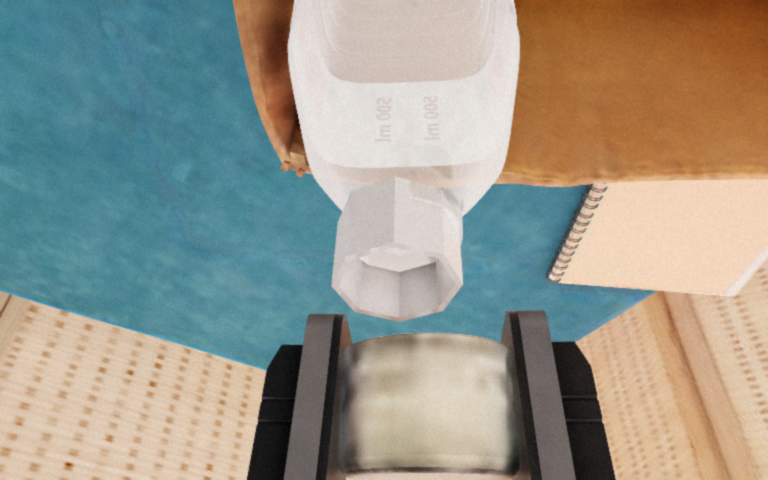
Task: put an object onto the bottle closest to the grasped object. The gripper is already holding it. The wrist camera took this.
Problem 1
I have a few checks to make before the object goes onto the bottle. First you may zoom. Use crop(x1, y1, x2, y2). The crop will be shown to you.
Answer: crop(210, 70, 620, 480)
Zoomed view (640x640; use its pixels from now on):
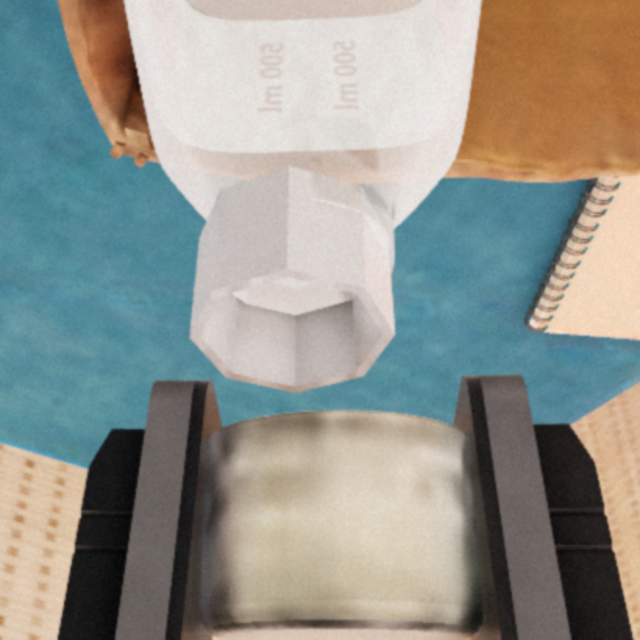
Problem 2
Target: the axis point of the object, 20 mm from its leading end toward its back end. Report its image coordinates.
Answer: (340,624)
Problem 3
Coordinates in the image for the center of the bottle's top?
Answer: (291,335)
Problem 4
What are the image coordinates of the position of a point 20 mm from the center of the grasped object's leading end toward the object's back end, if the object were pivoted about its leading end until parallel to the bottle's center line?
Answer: (341,612)
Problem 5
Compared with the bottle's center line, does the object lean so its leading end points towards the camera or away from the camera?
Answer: Towards
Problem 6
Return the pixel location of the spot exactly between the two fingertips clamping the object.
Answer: (337,458)
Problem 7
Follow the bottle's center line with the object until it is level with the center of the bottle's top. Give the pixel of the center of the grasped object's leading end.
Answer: (333,348)
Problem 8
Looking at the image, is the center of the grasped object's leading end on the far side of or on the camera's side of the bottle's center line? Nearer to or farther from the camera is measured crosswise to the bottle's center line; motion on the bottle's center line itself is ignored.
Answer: Far side
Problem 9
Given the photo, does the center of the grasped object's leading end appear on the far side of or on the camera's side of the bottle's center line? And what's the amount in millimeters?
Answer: Far side, 3 mm
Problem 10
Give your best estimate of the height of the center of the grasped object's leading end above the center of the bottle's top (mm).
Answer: 15 mm
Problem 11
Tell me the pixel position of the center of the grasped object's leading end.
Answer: (336,447)
